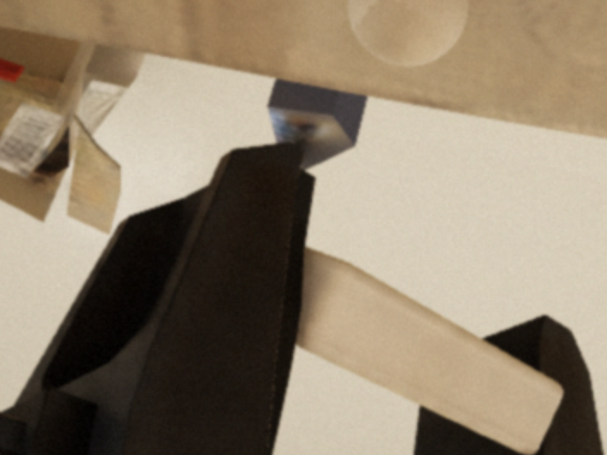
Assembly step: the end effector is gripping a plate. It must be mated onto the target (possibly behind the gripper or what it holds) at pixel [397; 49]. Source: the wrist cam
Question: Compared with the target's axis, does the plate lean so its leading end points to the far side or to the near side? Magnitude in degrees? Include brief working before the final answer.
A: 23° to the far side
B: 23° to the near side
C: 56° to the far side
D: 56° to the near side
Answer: If it were straight, the plate would be seen about 63° from end-on
It's seen about 86° from end-on
Its tail end leans 86 - 63 = 23° to the far side, so its leading end points to the near side
Answer: B

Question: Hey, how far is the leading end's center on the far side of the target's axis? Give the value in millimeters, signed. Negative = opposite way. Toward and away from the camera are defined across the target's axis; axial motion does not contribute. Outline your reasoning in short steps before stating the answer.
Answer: Leading end at (364, 289), target at (397, 49)
Gap along the axis ≈ 44.2 mm
Pushed straight on, it lands at (417, 48)
Its miss has a component of 6.1 px to the near side
Scale that way ≈ 4.09 px/mm
Offset = 6.1 / 4.09 = 1.5 mm
Answer: -1.5

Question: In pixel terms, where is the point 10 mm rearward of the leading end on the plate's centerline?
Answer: (331, 355)

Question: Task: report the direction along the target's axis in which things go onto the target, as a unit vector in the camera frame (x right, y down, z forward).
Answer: [0.17, -0.84, 0.52]

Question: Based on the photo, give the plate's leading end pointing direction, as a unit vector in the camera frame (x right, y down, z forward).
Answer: [0.44, -0.89, 0.15]
